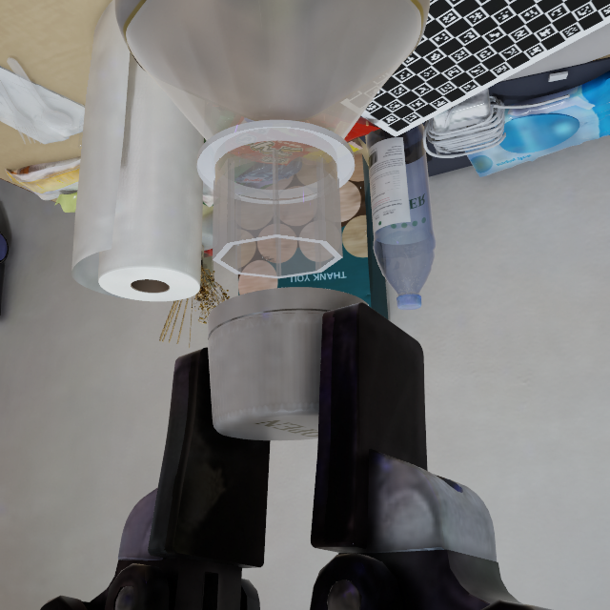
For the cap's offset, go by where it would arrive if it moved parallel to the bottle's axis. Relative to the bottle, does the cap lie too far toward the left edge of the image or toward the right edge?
It lies too far toward the right edge.
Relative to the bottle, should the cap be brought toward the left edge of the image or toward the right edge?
It should be brought toward the left edge.
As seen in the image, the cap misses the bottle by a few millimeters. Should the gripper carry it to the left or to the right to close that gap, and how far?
To the left, 2 mm
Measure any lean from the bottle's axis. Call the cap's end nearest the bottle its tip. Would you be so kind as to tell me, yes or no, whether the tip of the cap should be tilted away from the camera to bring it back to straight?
No
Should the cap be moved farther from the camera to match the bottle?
Yes
